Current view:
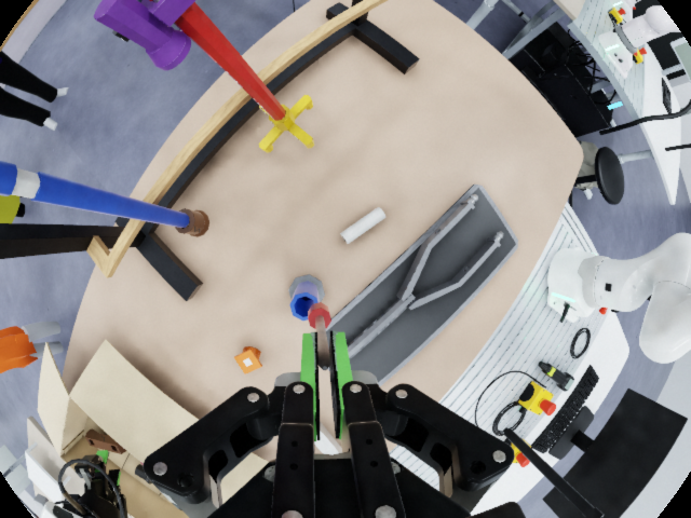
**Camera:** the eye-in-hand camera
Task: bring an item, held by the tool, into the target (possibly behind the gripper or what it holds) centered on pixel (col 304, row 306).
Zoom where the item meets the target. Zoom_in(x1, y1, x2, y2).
zoom_in(260, 250, 370, 360)
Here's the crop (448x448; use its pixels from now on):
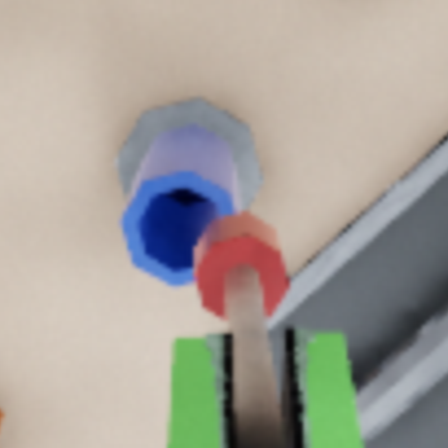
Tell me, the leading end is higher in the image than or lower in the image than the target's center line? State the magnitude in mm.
higher, 7 mm
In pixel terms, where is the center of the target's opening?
[181, 229]
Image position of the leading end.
[239, 253]
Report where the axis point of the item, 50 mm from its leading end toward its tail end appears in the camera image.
[246, 327]
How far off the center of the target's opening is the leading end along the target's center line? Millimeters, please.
Unclear from nearly end-on: roughly 25 to 56 mm. A side view would settle it.
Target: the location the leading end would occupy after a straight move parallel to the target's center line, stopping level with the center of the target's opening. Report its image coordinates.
[236, 201]
